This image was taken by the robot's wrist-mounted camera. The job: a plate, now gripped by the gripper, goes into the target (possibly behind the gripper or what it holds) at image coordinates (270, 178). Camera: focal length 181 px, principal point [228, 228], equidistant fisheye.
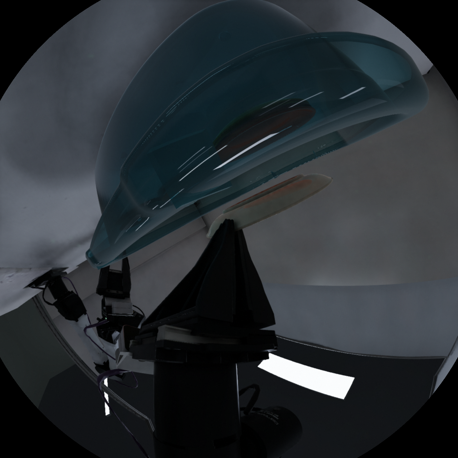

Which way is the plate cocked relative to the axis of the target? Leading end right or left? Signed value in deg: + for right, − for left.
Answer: 1

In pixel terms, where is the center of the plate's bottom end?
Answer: [262, 191]

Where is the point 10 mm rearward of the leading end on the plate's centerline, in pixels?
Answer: [266, 199]

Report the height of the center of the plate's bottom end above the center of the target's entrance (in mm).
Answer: 9.7

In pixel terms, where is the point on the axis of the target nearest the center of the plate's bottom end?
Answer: [273, 185]

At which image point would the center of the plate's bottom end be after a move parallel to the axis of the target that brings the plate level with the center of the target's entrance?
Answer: [258, 183]
